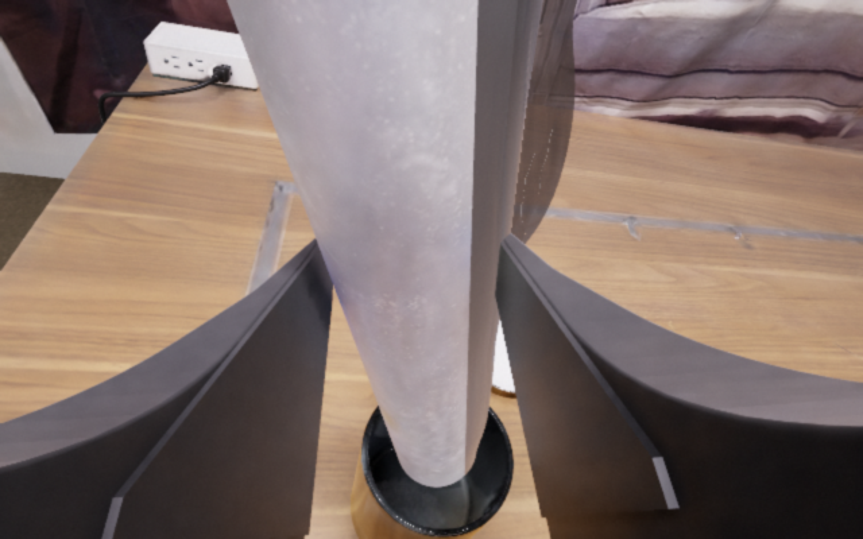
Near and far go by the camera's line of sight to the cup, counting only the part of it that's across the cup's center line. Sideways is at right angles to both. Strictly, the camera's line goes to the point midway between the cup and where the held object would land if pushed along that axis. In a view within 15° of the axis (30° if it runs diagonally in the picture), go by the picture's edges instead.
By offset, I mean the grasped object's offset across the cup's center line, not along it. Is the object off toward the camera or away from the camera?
toward the camera

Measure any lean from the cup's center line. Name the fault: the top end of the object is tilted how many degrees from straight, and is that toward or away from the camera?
11 degrees toward the camera

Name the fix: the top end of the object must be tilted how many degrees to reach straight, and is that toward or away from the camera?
11 degrees away from the camera

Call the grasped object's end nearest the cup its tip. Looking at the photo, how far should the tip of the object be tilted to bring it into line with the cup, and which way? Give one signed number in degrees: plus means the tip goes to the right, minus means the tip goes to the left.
-9°

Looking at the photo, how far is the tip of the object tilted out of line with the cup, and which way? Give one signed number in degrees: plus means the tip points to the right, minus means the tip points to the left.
9°

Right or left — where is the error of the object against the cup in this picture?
Left

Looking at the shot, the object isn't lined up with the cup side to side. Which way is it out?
Left

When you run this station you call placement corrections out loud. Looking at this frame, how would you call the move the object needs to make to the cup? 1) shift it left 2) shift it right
2
